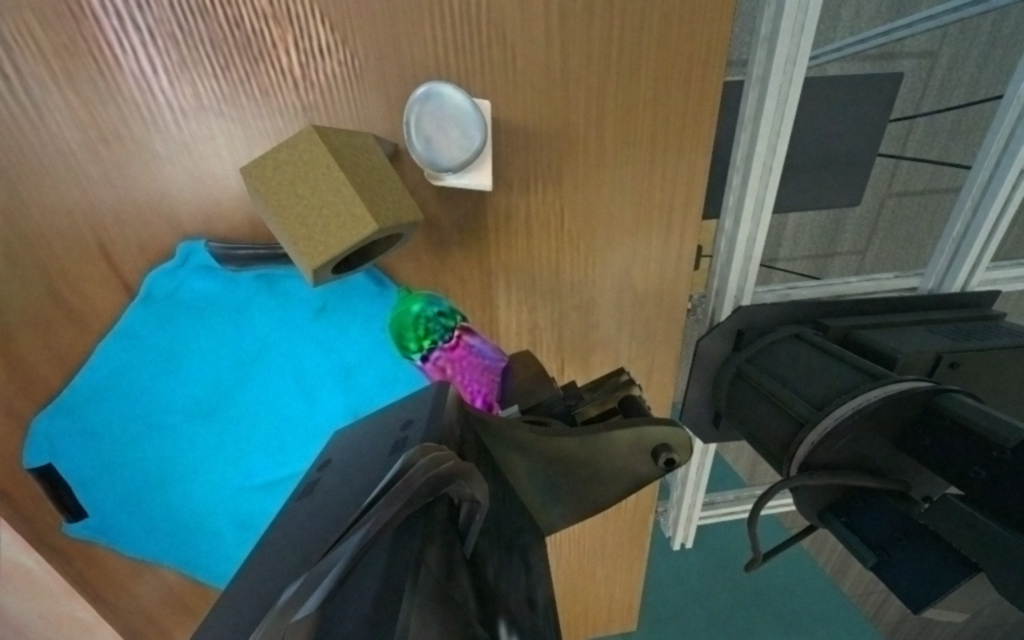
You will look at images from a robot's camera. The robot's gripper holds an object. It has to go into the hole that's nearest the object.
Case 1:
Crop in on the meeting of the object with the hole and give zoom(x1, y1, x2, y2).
zoom(230, 110, 570, 450)
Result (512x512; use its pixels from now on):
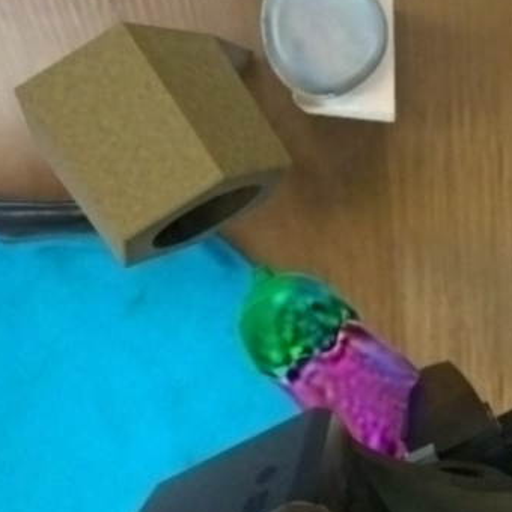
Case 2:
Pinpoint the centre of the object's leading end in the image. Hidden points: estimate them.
[256, 267]
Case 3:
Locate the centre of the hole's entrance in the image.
[209, 216]
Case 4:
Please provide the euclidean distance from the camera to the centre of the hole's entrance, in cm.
13.7 cm
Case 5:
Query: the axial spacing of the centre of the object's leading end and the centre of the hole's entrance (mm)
17 mm
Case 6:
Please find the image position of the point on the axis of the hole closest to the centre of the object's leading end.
[249, 274]
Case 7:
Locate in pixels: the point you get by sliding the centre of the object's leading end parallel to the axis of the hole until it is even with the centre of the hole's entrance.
[216, 207]
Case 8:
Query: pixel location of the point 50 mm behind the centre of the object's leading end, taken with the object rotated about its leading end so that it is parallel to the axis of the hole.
[368, 433]
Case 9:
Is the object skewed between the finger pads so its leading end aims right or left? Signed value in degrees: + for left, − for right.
4.3
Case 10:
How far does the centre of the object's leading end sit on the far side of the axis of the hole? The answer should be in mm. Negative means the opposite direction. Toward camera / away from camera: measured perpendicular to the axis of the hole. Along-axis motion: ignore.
-5
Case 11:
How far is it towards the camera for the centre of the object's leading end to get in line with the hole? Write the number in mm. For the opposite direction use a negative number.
-5
